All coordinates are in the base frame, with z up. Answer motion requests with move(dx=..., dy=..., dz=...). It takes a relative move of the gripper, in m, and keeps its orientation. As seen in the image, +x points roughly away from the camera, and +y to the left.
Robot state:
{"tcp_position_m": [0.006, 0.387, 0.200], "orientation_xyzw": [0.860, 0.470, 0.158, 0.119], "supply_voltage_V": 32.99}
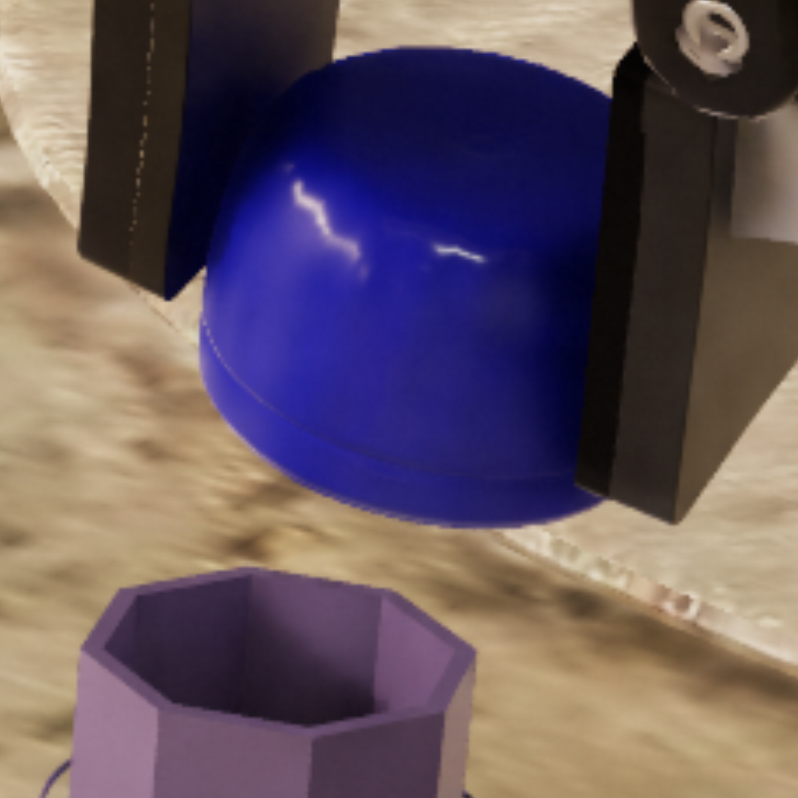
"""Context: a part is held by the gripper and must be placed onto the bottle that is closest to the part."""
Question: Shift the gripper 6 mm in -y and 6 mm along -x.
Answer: move(dx=-0.006, dy=-0.006, dz=0.000)
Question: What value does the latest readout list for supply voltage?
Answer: 32.99 V
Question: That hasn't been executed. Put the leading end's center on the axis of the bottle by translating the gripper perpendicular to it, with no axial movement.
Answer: move(dx=-0.005, dy=0.009, dz=0.000)
